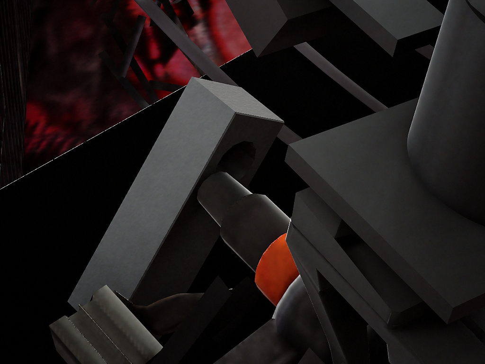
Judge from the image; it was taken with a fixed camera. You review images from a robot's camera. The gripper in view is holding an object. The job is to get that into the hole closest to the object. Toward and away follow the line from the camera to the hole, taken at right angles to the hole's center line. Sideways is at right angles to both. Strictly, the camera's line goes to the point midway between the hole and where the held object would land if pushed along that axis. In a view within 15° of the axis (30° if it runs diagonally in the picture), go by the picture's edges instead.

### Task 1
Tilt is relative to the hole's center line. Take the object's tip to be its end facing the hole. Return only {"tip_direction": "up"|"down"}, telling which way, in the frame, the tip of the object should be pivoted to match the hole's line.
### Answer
{"tip_direction": "down"}
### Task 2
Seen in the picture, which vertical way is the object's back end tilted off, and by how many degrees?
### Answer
Down, 3°
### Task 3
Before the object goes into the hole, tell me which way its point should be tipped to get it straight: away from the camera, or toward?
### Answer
Toward
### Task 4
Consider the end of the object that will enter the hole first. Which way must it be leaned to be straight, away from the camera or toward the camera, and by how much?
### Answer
Toward the camera, 2°
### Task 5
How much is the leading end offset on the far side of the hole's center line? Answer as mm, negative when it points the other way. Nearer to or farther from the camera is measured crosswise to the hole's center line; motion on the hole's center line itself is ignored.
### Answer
-4.5
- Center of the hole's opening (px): (235, 163)
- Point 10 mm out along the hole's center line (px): (254, 179)
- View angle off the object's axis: 56 degrees
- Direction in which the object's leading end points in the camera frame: [-0.60, -0.57, 0.56]
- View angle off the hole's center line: 57 degrees
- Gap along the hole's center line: 2.4 mm
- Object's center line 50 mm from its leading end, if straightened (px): (311, 272)
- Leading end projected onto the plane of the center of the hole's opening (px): (208, 184)
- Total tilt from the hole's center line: 3 degrees
